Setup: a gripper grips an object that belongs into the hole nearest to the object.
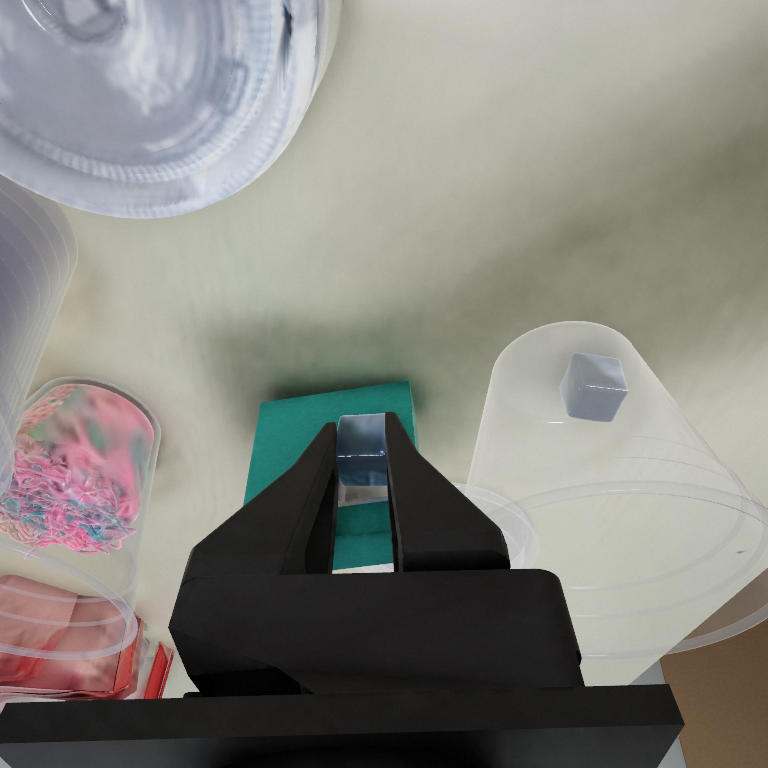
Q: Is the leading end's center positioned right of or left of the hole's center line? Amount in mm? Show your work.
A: Leading end at (371, 465), hole at (367, 473)
Gap along the axis ≈ 6.2 mm
Pushed straight in, it lands at (374, 476)
Its miss has a component of 6.1 px right
Scale that way ≈ 2.9 px/mm
Offset = 6.1 / 2.9 = 2.1 mm
Answer: right, 2.1 mm
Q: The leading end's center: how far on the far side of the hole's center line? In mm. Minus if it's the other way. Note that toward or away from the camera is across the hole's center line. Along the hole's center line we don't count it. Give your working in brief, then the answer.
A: Leading end at (371, 465), hole at (367, 473)
Gap along the axis ≈ 6.2 mm
Pushed straight in, it lands at (374, 476)
Its miss has a component of 4.6 px towards the camera
Scale that way ≈ 2.27 px/mm
Offset = 4.6 / 2.27 = 2.0 mm
Answer: -2.0
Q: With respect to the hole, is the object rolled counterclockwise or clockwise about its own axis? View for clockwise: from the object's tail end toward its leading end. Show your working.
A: Across its leading end, its midline runs from (344, 465) to (398, 464)
Matched to the hole, that would run from (344, 468) to (398, 461)
So it's rolled about 8° clockwise
Answer: clockwise
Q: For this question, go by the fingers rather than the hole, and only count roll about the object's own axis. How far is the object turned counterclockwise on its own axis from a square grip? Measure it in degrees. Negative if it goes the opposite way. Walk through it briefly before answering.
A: Across its leading end, its midline runs from (344, 465) to (398, 464)
Square in the fingers, that would run from (344, 468) to (398, 462)
So it's rolled about 6° clockwise
Answer: -6
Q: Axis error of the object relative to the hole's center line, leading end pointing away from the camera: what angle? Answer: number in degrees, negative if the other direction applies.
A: +5
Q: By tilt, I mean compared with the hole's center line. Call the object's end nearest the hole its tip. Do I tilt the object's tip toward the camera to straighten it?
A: Yes.
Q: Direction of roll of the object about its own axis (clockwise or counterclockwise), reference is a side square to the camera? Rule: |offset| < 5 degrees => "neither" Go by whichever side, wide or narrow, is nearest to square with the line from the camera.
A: clockwise
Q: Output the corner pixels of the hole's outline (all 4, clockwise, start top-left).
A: (338, 455), (396, 447), (399, 494), (336, 502)
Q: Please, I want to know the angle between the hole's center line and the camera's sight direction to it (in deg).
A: 39 degrees
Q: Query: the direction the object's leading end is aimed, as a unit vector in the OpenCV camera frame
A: [0.16, 0.65, 0.74]
